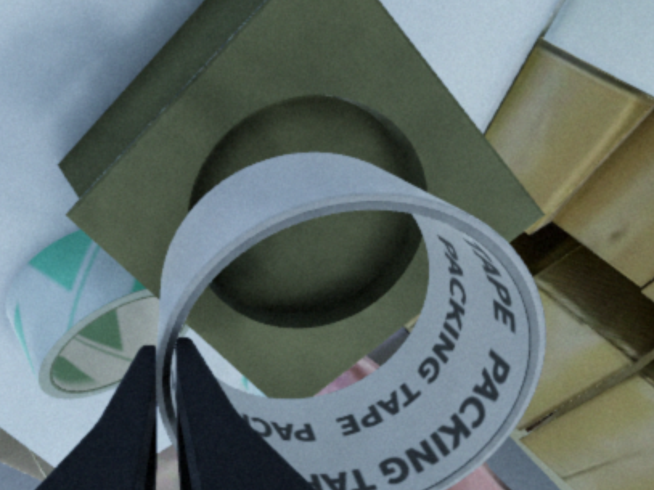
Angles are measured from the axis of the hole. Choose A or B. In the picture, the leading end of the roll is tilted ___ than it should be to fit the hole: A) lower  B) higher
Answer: B

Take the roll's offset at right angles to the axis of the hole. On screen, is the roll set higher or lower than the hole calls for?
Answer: lower

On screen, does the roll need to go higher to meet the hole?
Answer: Yes

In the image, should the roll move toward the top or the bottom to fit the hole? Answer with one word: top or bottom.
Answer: top

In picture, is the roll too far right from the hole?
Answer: No
